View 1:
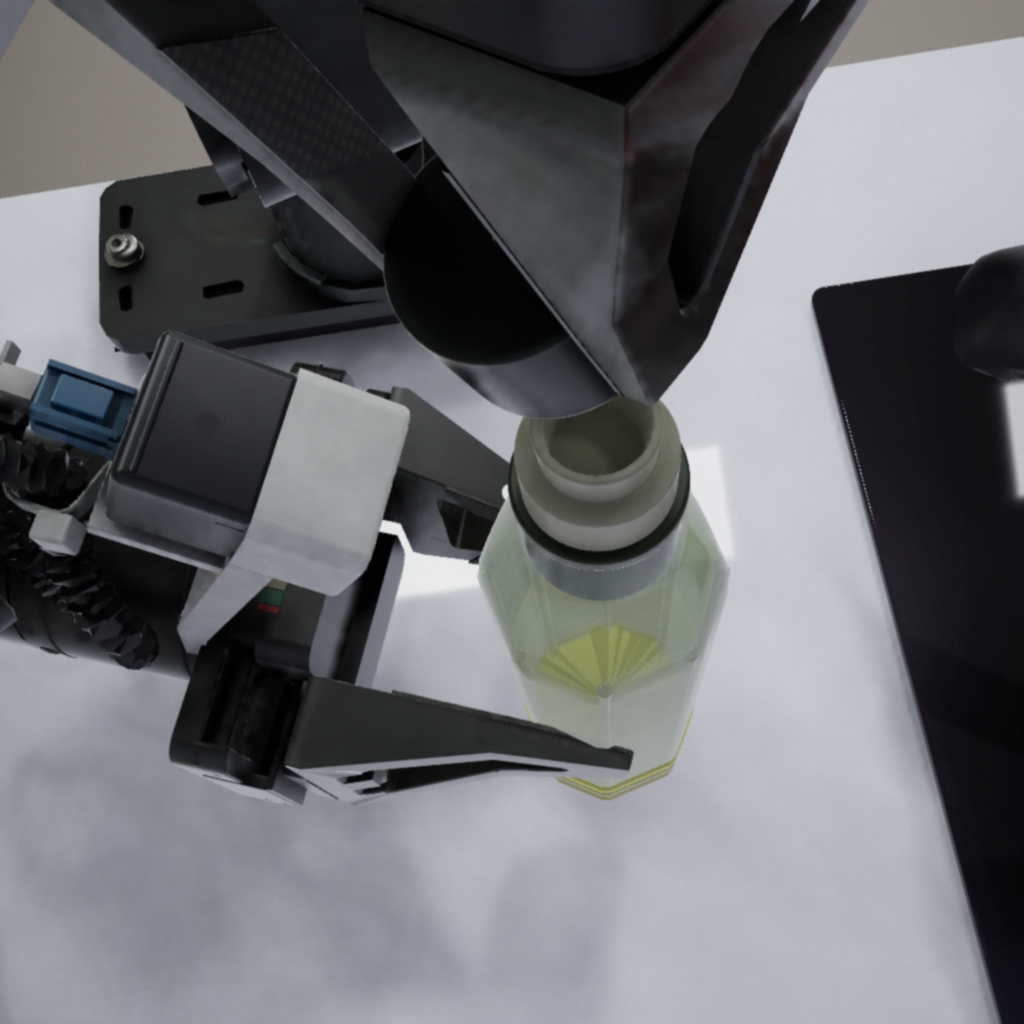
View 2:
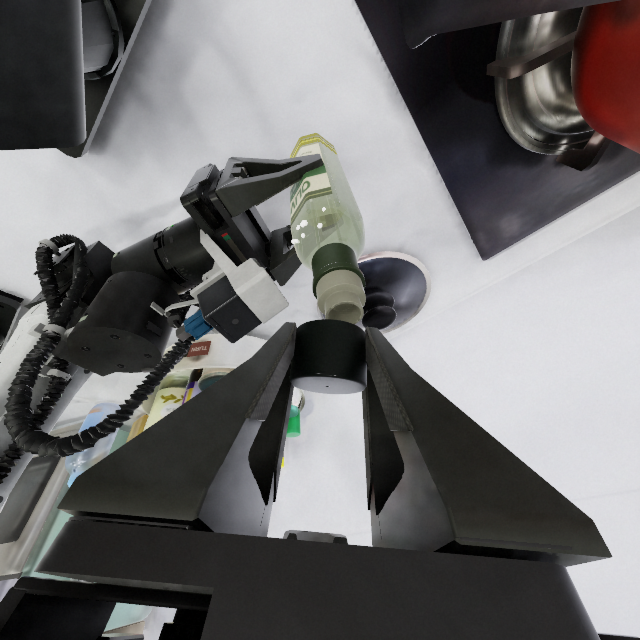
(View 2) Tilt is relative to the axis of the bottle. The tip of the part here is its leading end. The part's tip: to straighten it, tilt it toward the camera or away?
Away, by 13°.
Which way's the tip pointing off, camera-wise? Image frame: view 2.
Toward the camera.
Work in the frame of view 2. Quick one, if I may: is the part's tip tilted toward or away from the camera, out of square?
Toward
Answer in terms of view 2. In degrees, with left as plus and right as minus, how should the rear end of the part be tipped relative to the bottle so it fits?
-12°
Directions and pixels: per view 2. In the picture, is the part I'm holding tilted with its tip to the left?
No
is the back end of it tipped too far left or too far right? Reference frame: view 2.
left
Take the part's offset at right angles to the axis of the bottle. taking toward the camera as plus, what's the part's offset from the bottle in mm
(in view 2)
+6.6 mm
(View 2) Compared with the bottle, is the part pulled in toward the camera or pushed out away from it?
Pulled in
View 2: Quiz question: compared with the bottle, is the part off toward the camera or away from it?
Toward it
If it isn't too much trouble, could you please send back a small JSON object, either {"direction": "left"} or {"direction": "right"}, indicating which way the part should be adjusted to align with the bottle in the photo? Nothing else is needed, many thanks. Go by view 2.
{"direction": "right"}
